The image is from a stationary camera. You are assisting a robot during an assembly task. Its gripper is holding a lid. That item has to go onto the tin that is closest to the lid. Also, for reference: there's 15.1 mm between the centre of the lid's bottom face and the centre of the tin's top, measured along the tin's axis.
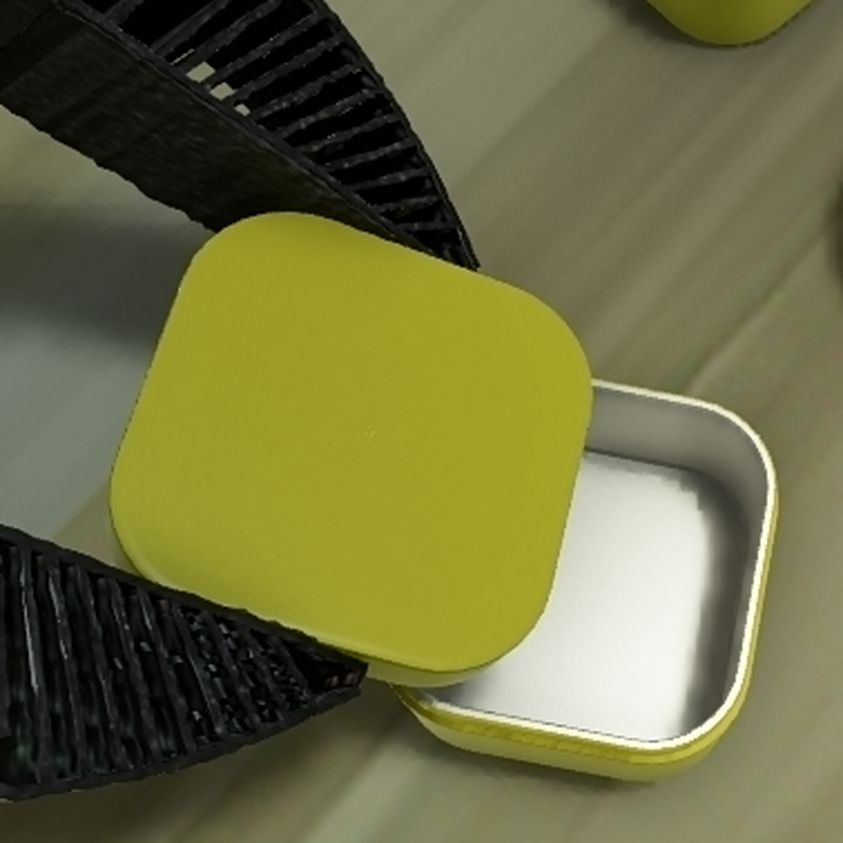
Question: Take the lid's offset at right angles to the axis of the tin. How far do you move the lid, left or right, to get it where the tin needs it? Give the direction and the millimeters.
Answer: 27 mm right
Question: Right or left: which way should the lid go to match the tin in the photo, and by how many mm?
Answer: Right, 27 mm
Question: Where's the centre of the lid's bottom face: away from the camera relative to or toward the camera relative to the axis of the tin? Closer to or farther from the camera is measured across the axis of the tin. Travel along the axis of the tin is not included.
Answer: Away
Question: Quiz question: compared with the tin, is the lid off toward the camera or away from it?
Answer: Away from it
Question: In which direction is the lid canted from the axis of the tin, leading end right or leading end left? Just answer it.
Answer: Left
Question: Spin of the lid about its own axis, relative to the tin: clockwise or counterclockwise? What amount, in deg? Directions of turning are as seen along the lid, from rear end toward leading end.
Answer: Clockwise, 1 degree
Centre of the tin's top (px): (582, 550)
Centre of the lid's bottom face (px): (356, 462)
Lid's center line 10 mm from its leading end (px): (370, 436)
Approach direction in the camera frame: [-0.09, 0.31, 0.95]
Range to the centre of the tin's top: 20.1 cm
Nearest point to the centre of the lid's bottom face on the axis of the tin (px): (582, 520)
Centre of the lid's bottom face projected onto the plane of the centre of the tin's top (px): (373, 496)
